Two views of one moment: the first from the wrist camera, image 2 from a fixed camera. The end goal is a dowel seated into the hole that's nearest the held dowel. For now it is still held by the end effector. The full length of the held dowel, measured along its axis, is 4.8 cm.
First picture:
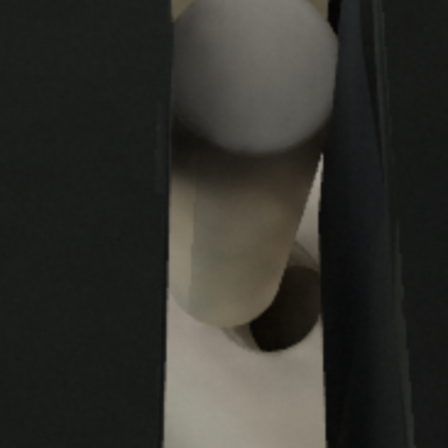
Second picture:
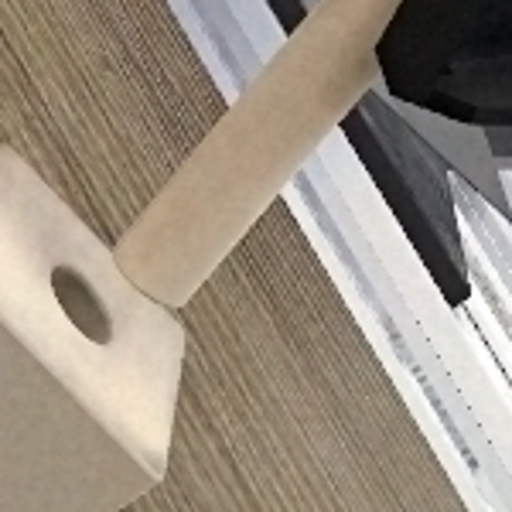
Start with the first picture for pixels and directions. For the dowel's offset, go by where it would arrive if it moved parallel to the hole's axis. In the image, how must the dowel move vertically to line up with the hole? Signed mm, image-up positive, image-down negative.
-0.9 mm
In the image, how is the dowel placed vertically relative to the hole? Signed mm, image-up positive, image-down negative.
+0.9 mm
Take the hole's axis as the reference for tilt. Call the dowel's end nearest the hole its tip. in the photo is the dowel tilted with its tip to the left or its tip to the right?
left
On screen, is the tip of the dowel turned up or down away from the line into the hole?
down
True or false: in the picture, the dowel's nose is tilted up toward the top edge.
False
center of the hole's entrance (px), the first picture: (265, 292)
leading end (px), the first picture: (222, 267)
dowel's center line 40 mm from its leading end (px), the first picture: (244, 111)
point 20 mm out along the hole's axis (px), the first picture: (221, 255)
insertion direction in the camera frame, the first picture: [0.28, 0.39, 0.88]
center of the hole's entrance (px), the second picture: (84, 303)
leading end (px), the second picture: (146, 278)
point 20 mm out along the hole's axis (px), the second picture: (229, 197)
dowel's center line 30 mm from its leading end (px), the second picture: (327, 64)
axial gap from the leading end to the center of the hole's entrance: 8.1 mm
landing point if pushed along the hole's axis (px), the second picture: (88, 320)
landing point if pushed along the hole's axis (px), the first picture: (239, 281)
